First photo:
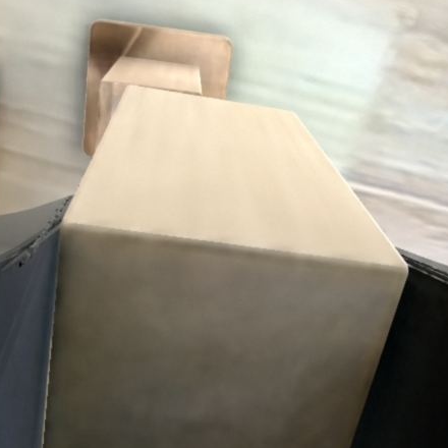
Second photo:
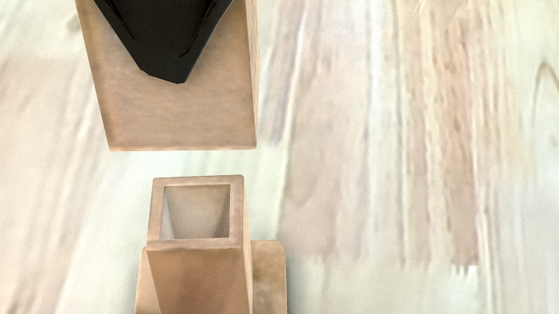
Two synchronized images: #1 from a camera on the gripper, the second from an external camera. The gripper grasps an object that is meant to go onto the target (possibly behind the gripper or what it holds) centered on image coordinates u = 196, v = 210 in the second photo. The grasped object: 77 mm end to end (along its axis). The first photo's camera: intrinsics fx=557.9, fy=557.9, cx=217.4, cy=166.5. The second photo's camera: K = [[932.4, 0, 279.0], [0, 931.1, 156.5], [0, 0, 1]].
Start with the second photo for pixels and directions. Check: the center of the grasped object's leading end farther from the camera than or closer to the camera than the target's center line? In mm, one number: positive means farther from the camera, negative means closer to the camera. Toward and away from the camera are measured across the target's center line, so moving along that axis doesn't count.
15.7
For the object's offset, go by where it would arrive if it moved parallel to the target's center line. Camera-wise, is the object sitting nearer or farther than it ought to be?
farther
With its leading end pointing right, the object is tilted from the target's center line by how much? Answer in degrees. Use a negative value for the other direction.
0
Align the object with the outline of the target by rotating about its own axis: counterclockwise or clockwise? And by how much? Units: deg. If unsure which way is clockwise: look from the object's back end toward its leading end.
Counterclockwise, 1°
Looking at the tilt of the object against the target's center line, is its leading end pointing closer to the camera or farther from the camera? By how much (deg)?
0°
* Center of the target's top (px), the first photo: (146, 135)
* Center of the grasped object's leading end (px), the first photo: (198, 179)
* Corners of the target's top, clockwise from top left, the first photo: (99, 79), (203, 92), (190, 186), (92, 175)
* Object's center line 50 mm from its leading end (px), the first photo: (205, 281)
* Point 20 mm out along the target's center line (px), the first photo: (141, 154)
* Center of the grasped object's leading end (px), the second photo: (188, 102)
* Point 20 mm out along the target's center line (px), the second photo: (189, 169)
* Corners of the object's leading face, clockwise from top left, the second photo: (126, 58), (260, 56), (256, 150), (108, 152)
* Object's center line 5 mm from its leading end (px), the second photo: (186, 90)
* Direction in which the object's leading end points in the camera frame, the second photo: [0.03, 0.69, 0.73]
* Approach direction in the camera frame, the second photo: [0.04, 0.68, 0.73]
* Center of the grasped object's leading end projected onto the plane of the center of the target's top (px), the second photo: (198, 174)
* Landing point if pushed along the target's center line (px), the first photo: (197, 141)
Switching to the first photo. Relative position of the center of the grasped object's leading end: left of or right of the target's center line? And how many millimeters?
Right, 15.9 mm
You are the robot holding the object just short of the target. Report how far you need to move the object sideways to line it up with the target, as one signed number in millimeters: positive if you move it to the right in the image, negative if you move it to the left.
-15.9 mm
